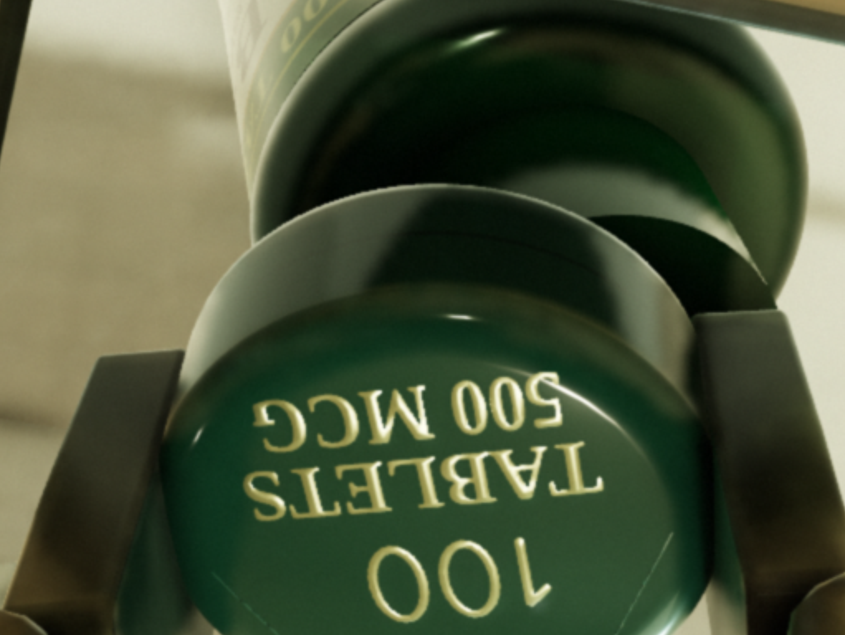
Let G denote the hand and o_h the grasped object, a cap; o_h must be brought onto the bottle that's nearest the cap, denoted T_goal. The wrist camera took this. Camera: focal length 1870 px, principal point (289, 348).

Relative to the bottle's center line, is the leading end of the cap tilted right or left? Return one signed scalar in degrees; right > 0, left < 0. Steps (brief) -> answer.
Leading end at (442, 399)
10 mm back along its center line: (437, 487)
If it were straight, that would be at (464, 481)
The difference has a component of 28.4 px left
At about 14.05 px/mm, that's 28.4 / 14.05 = 2.0 mm
Its rear end leans asin(2.0 / 10) = 12° that way, so its leading end points right
Final answer: 12

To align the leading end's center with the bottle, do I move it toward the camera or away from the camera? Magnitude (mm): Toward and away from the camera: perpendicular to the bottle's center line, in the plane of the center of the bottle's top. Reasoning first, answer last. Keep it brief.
Leading end at (442, 399), bottle at (593, 383)
Gap along the axis ≈ 5.4 mm
Pushed straight on, it lands at (431, 359)
Its miss has a component of 72.9 px toward the camera
Scale that way ≈ 10.23 px/mm
Offset = 72.9 / 10.23 = 7.1 mm
Final answer: away, 7.1 mm
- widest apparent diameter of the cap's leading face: 522 px
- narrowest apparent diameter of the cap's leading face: 406 px
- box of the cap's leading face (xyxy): [185, 178, 706, 586]
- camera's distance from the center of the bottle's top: 15.0 cm
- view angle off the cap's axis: 39 degrees
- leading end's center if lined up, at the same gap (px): (609, 423)
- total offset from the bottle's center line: 13.5 mm
